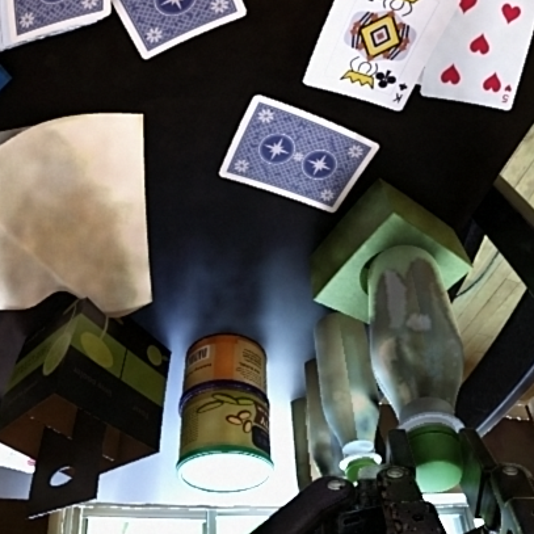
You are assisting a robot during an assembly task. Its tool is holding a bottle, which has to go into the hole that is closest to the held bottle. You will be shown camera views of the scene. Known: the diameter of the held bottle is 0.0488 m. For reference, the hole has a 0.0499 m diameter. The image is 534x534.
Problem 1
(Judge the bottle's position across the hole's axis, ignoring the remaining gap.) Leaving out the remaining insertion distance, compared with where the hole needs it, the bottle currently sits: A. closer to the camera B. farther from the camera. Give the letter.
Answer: A
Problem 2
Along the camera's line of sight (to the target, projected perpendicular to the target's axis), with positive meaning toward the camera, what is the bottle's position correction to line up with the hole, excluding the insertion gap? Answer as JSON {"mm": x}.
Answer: {"mm": -3}
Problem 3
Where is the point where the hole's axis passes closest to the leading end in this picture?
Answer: [397, 282]
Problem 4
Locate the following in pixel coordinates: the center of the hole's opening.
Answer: [394, 276]
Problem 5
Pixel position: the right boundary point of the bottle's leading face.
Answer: [439, 268]
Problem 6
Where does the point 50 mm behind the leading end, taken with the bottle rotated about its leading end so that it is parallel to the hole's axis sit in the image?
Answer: [421, 329]
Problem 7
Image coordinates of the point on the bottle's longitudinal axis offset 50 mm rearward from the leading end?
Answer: [411, 316]
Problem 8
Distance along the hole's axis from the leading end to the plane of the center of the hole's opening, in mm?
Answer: 7 mm
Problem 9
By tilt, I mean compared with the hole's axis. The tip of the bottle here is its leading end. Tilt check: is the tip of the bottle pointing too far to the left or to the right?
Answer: right
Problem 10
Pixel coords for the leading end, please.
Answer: [404, 277]
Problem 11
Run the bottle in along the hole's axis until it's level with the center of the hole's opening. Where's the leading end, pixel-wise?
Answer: [401, 270]
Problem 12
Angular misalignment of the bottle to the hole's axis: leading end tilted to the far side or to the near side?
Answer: far side
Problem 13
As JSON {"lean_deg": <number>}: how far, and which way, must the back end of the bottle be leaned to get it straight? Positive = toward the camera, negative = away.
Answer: {"lean_deg": -14}
